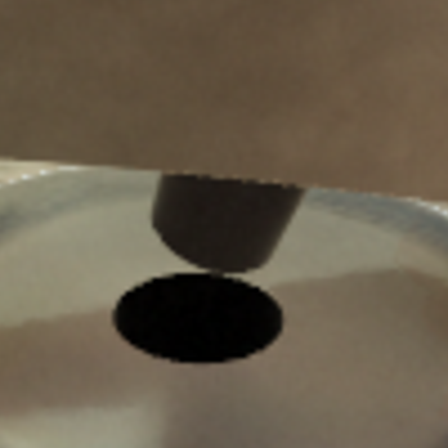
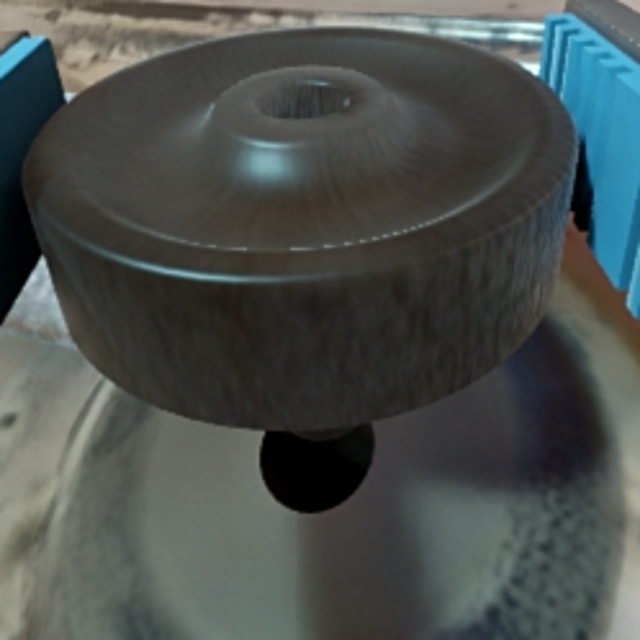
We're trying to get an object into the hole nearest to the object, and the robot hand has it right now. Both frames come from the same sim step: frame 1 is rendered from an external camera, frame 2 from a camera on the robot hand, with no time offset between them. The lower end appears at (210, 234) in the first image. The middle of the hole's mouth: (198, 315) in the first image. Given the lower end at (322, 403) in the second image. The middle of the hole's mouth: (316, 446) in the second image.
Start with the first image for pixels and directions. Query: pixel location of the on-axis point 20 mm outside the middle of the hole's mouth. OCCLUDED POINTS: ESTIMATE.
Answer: (199, 169)
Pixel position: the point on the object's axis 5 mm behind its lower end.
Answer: (223, 201)
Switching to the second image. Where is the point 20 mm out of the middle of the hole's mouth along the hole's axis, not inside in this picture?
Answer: (278, 393)
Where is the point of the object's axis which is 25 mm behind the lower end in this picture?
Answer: (313, 282)
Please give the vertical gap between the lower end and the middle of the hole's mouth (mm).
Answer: 14.3
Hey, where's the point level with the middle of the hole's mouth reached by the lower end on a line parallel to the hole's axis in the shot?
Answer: (345, 441)
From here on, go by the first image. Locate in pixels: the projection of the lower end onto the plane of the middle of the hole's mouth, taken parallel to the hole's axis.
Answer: (208, 339)
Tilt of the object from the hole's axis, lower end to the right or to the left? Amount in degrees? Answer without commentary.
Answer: 16° left
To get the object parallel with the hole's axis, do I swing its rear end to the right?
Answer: No
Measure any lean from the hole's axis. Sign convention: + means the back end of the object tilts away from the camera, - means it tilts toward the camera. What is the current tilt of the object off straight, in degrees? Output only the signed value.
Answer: -11
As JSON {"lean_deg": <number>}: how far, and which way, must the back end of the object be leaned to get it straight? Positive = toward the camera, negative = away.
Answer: {"lean_deg": -11}
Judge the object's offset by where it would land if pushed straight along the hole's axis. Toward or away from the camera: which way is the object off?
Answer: Toward the camera
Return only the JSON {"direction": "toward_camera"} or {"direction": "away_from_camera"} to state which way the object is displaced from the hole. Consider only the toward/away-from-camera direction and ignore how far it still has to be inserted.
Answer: {"direction": "toward_camera"}
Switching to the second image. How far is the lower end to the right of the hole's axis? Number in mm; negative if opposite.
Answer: 5.5
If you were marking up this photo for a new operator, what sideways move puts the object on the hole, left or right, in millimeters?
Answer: Left, 5.5 mm
